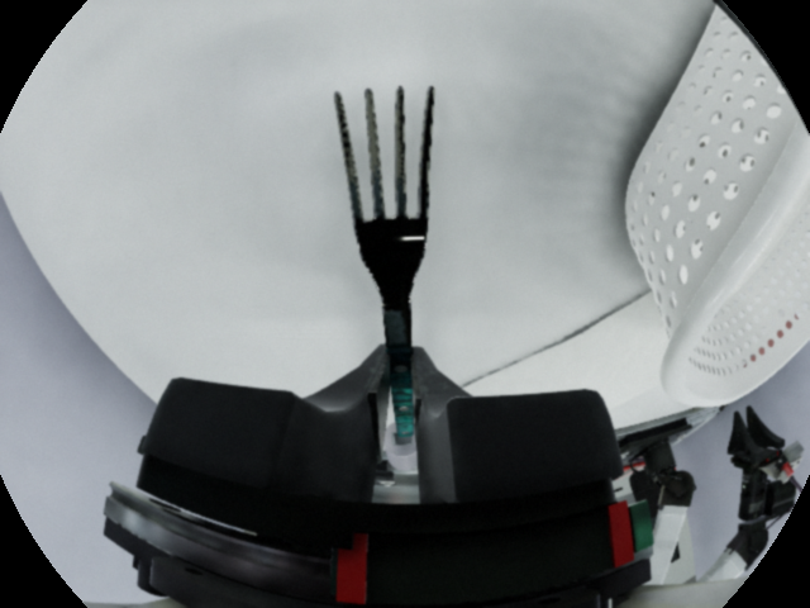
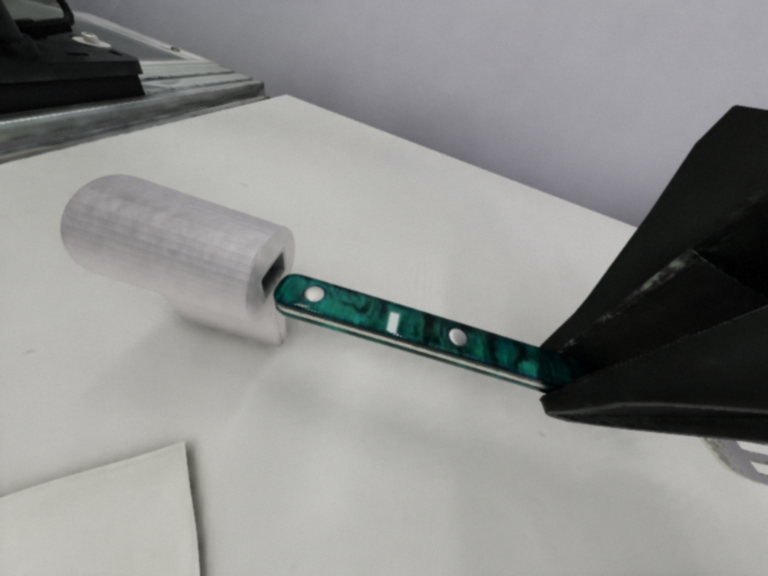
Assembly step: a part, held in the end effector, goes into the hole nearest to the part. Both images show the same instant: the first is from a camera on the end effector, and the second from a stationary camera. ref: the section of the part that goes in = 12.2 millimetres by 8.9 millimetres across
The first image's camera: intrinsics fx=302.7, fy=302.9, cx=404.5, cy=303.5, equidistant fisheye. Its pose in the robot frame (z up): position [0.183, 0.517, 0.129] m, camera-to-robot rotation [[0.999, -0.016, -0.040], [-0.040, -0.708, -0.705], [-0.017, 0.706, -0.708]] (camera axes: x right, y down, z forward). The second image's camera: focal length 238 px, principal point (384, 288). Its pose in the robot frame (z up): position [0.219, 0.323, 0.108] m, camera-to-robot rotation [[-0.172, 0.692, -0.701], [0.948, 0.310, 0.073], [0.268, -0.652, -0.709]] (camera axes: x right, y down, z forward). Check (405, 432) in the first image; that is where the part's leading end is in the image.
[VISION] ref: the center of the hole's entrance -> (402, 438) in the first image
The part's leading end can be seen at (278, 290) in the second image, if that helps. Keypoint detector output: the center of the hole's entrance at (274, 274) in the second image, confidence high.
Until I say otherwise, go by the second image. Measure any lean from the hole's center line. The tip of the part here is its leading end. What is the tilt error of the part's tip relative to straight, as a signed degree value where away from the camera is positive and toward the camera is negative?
+2°

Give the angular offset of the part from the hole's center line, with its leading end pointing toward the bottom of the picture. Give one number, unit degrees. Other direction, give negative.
1

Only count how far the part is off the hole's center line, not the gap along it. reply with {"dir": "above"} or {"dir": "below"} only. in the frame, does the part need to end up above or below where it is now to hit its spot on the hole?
{"dir": "above"}

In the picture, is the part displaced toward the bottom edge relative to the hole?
Yes

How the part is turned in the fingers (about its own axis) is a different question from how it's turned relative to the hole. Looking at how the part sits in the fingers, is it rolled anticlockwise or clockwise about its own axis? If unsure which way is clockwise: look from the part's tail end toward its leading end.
Anticlockwise
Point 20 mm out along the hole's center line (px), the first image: (400, 428)
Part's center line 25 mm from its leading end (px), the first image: (404, 421)
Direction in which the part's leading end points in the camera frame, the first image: [0.03, 0.68, 0.73]
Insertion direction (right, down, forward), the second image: [-0.95, -0.31, -0.07]
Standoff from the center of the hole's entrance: 2 mm
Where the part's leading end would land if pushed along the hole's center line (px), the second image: (271, 288)
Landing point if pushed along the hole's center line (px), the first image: (405, 433)

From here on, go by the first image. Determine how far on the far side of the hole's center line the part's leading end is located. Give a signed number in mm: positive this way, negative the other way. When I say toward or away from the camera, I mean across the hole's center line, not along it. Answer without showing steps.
4

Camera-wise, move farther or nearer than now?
Nearer

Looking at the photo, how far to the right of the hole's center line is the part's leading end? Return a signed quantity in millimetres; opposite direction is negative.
3

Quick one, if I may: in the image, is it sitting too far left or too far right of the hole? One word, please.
right
